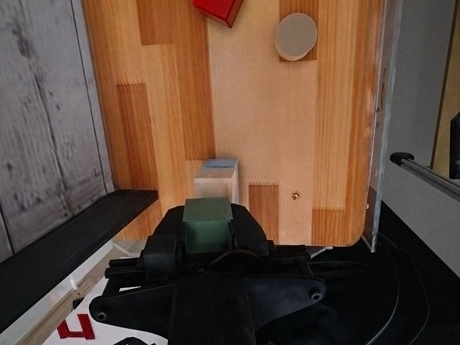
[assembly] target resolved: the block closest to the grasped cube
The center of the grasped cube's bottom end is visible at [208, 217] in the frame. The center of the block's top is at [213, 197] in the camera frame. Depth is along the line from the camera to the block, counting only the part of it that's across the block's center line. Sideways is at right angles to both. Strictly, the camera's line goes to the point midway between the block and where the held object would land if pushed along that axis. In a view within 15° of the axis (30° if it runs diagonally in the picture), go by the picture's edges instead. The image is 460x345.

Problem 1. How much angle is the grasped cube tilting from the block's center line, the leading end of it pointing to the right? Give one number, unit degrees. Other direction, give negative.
-13
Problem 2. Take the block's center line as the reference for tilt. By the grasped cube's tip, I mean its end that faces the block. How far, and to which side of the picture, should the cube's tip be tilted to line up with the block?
13° to the right
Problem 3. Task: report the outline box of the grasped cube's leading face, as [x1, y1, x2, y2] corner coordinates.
[185, 196, 229, 238]
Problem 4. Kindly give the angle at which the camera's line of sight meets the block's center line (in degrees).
24
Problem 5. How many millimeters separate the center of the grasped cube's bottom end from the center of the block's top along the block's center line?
31.4 mm
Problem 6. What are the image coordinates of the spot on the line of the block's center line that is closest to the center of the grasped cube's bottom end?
[204, 214]
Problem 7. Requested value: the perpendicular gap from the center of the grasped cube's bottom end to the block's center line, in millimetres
3.2
